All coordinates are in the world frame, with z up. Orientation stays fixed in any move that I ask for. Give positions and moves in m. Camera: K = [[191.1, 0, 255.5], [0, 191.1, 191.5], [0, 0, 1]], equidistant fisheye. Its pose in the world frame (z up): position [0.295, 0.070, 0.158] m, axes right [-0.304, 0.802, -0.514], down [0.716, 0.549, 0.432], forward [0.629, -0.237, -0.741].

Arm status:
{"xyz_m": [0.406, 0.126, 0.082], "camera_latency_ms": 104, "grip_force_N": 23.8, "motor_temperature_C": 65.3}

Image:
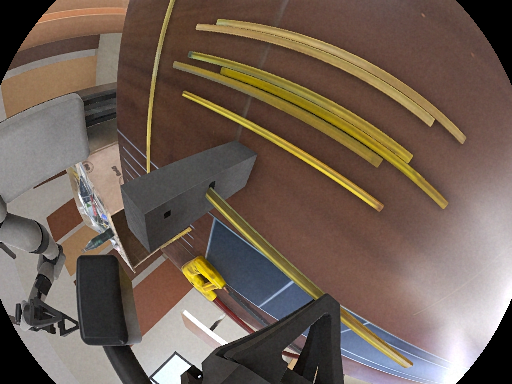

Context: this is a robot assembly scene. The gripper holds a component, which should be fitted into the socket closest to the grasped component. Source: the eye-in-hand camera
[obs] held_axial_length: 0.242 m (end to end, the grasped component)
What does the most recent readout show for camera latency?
104 ms
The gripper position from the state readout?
[0.406, 0.126, 0.082]
